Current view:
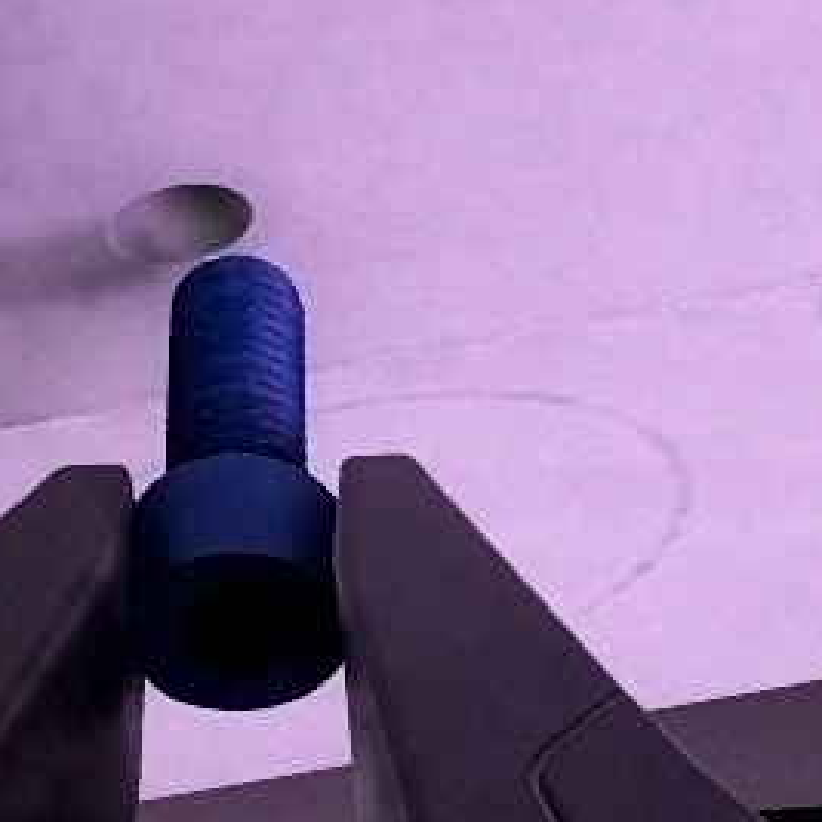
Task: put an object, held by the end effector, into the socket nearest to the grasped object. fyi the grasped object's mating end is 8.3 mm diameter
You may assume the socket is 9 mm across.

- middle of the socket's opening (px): [180, 226]
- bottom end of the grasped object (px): [237, 305]
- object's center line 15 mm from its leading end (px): [239, 472]
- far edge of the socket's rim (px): [188, 262]
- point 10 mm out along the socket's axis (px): [206, 363]
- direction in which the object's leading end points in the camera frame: [0.01, -0.65, 0.76]
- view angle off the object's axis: 40°
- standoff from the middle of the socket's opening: 6.4 mm
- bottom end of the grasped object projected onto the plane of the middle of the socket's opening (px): [220, 219]
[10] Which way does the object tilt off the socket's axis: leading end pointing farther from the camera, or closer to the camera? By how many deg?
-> 21° farther
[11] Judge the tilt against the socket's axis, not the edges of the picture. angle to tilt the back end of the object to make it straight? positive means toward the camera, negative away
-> -21°
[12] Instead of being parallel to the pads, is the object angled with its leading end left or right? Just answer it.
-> left
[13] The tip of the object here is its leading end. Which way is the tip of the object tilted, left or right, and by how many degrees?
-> Right, 7 degrees
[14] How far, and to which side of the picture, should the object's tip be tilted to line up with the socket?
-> 7° to the left
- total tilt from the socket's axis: 22°
